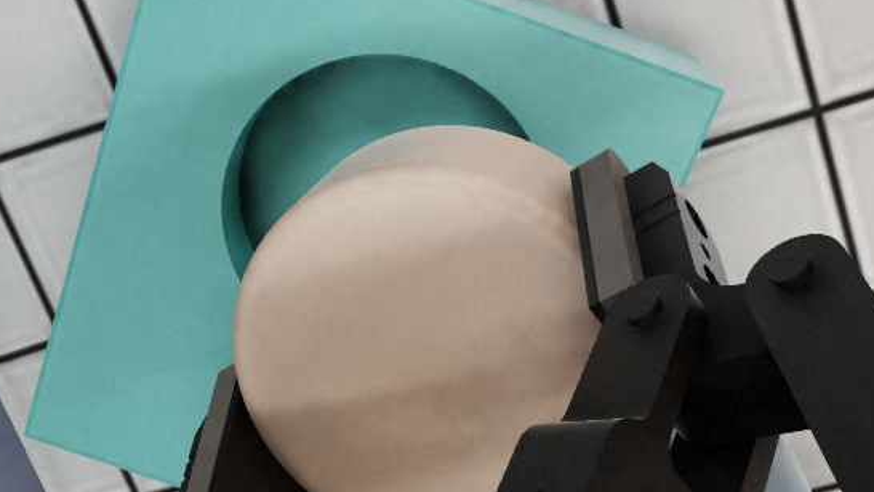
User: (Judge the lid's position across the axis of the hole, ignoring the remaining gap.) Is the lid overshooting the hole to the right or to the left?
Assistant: right
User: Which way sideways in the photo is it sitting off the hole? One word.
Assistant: right
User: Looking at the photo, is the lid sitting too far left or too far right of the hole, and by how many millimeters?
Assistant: Too far right, 17.4 mm
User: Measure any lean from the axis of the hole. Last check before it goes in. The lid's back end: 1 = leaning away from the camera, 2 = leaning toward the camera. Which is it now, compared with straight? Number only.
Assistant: 1
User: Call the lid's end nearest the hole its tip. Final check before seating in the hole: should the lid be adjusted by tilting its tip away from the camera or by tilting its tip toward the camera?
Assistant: It should be adjusted by tilting its tip 3.3° away from the camera.
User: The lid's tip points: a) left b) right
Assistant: b
